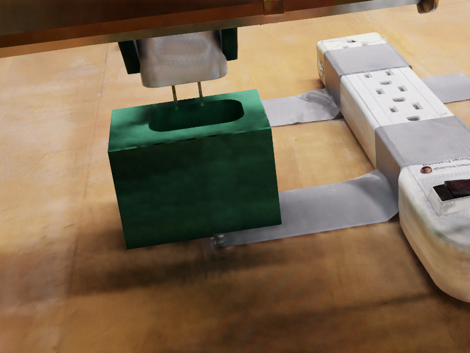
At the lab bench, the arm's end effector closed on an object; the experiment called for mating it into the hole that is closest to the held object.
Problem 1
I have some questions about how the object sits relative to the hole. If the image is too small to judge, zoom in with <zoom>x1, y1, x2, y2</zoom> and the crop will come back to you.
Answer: <zoom>110, 0, 300, 190</zoom>
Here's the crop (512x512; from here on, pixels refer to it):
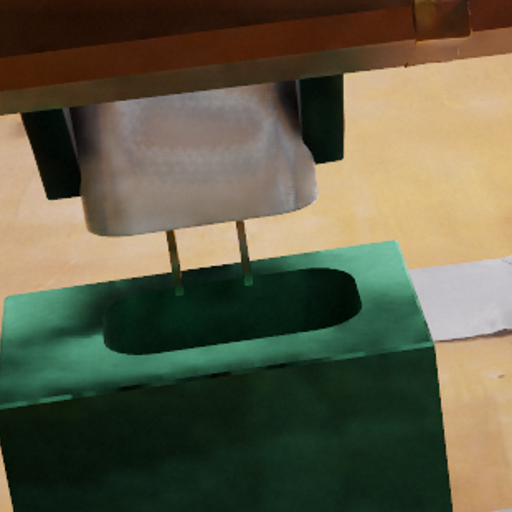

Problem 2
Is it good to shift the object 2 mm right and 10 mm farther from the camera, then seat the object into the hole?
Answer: No. That move goes the wrong way. Move the object 2 mm right and 10 mm closer to the camera. Then slide it straight in.

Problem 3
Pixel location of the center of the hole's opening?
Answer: [231, 309]

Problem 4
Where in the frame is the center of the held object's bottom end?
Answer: [214, 287]

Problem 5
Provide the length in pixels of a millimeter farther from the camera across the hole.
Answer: 2.0

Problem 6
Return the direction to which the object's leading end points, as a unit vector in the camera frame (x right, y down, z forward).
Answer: [0.12, 0.90, 0.41]

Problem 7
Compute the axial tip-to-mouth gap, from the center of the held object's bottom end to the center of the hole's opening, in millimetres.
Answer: 1 mm

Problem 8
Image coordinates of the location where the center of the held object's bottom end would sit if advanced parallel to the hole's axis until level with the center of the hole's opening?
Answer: [214, 292]

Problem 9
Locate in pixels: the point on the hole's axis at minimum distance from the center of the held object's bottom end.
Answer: [230, 304]

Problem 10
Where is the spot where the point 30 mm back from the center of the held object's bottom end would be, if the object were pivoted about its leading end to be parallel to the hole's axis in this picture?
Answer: [190, 130]
